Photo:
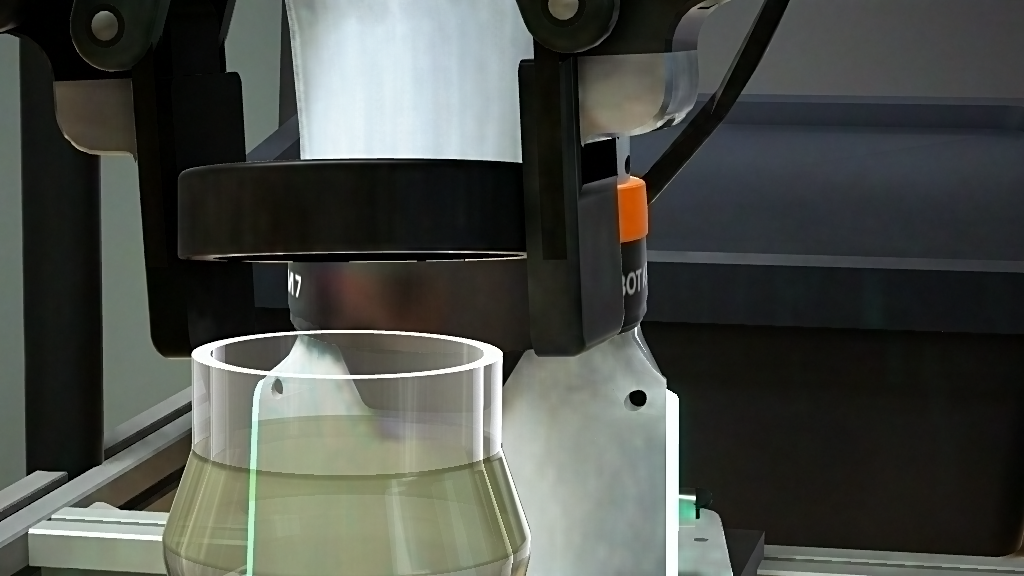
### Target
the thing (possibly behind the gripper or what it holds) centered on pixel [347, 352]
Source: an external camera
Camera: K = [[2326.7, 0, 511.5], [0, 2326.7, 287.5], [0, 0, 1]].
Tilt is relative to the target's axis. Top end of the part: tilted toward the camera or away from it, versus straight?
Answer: Away

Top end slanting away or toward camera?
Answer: away

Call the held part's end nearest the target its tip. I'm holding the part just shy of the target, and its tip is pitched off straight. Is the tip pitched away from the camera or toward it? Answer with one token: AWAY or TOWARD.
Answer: TOWARD

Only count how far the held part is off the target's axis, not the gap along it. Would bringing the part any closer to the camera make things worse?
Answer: No

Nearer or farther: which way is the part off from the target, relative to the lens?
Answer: Farther

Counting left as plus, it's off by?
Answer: -3 mm

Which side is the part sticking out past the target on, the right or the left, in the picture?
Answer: right
